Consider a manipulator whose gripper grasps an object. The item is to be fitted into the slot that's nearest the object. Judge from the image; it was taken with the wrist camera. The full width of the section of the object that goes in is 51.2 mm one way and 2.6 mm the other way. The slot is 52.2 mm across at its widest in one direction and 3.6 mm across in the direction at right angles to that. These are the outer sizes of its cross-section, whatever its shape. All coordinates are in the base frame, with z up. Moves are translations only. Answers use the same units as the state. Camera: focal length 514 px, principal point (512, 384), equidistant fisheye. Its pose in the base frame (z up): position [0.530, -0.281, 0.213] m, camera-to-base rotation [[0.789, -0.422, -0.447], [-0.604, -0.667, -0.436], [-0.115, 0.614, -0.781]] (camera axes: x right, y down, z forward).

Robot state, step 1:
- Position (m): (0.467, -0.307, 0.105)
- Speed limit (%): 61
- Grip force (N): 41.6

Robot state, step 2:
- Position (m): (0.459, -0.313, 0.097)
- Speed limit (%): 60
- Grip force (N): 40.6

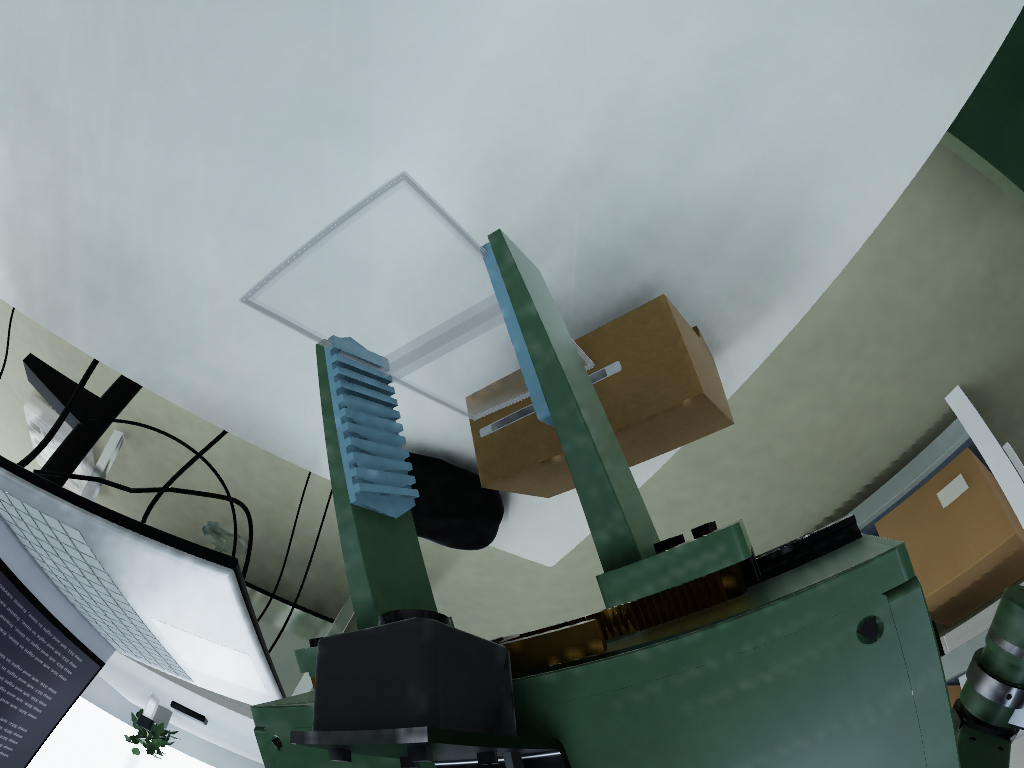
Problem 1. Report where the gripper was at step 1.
(0.467, -0.307, 0.105)
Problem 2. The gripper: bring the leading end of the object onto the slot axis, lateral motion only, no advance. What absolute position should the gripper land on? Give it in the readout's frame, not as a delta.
(0.461, -0.314, 0.099)
